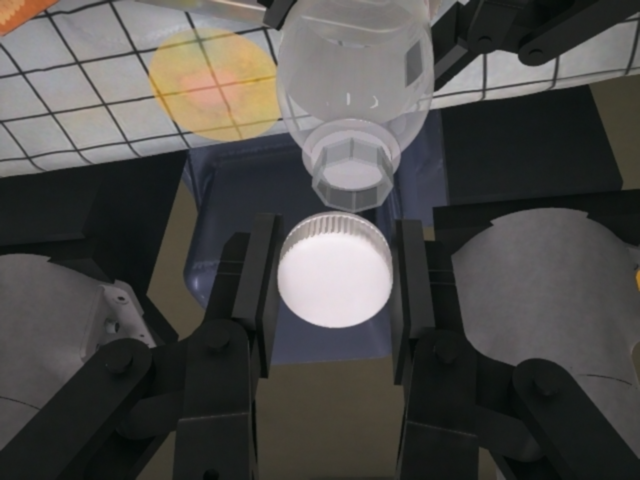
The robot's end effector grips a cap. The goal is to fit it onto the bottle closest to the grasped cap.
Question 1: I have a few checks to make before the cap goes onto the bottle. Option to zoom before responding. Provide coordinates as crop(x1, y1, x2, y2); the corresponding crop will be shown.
crop(240, 110, 460, 330)
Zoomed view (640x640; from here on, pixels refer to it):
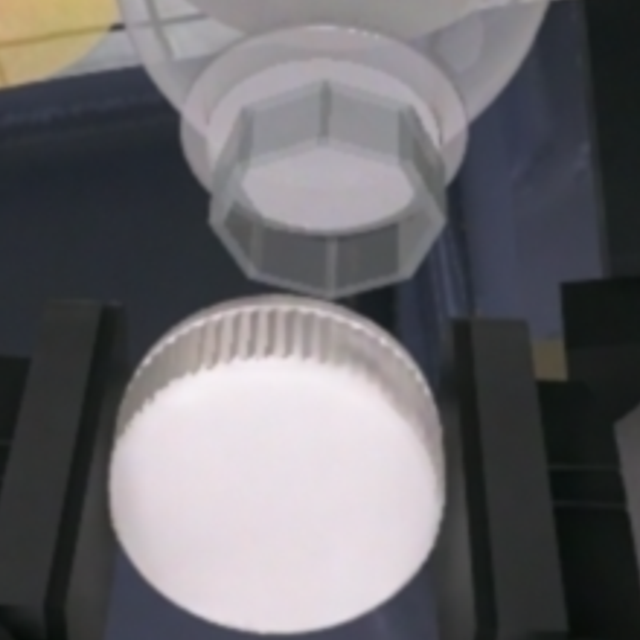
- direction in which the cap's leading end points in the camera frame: [0.06, -0.51, 0.86]
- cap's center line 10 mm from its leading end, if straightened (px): [273, 523]
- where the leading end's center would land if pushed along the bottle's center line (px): [292, 207]
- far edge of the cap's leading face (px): [273, 560]
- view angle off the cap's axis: 33°
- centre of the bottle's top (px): [327, 221]
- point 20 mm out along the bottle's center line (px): [321, 372]
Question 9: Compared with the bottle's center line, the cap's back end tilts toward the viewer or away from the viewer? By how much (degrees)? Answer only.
21° toward
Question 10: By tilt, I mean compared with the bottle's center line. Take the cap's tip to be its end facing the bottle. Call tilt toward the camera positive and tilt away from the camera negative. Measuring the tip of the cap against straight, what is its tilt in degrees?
-21°
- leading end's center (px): [279, 432]
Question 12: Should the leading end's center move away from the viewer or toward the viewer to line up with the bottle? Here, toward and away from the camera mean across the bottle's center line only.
away
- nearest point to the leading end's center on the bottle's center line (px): [318, 446]
